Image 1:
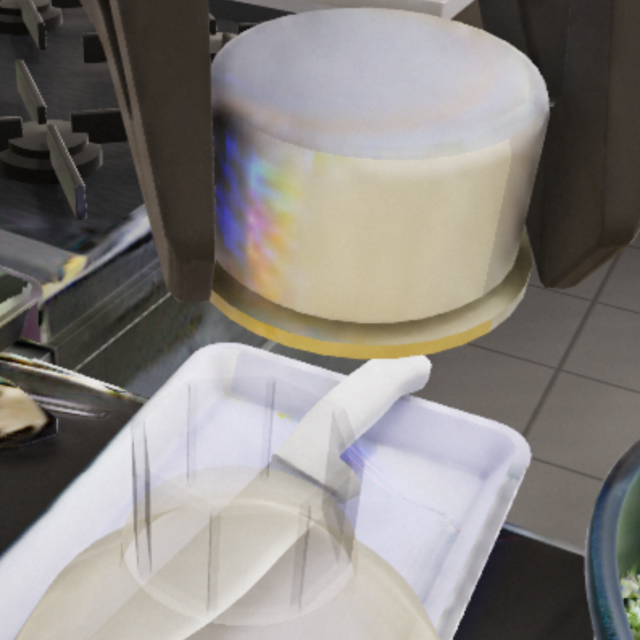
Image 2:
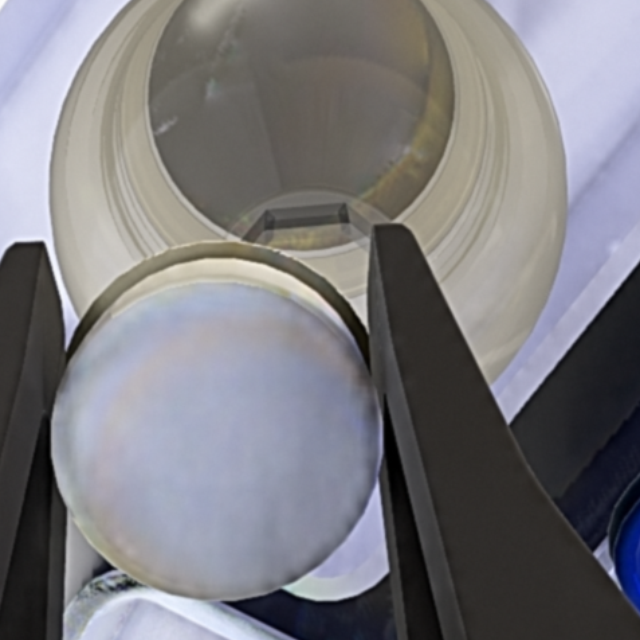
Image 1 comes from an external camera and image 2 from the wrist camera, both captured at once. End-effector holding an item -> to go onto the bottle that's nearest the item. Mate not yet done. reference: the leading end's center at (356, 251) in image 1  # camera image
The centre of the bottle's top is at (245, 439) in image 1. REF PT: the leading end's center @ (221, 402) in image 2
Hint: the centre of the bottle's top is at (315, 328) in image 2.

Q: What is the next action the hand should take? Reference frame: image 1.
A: Swing the item's tail end 6° farther from the camera, pivoting on its leading end. Move the item 9 mm left and 3 mm closer to the camera. Then guide it straight on.
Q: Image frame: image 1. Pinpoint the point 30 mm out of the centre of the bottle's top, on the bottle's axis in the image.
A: (261, 174)
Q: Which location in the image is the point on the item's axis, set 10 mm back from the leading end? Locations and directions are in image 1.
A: (367, 158)
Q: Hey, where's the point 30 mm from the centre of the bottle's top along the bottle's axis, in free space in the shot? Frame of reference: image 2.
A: (320, 408)
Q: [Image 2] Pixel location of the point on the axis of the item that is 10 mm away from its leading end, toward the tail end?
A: (218, 423)
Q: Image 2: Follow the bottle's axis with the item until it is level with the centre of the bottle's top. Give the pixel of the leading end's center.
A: (230, 346)
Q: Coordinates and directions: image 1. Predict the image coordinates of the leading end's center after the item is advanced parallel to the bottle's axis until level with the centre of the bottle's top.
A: (335, 428)
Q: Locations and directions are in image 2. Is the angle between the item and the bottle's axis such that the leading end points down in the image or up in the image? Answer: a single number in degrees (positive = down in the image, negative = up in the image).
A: +6
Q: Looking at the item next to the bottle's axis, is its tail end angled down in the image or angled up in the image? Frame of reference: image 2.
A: up
